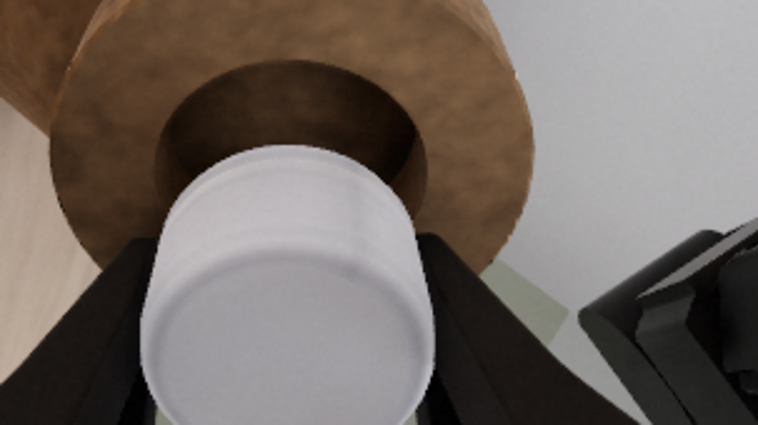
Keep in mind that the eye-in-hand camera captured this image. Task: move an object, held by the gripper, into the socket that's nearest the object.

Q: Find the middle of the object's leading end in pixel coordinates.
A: (288, 245)
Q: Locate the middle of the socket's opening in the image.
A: (290, 178)
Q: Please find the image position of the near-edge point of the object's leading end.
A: (291, 139)
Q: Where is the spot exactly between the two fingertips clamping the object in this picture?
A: (284, 272)
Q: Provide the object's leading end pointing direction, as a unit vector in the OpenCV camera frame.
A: [0.00, -0.39, 0.92]
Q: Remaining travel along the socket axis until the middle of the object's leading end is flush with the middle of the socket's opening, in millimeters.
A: 2.5 mm
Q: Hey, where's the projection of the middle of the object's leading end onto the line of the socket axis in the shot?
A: (290, 190)
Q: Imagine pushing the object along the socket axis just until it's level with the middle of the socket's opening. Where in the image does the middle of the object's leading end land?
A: (288, 232)
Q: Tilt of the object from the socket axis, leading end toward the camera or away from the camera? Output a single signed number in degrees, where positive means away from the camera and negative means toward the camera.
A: 6
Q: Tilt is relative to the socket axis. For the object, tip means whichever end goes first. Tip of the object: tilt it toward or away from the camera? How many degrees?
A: Toward, 6°
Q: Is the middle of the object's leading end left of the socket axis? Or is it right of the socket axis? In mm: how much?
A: 0.0 mm
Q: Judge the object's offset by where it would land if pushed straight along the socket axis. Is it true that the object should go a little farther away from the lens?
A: No
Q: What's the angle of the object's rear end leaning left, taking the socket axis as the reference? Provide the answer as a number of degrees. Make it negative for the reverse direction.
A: -1
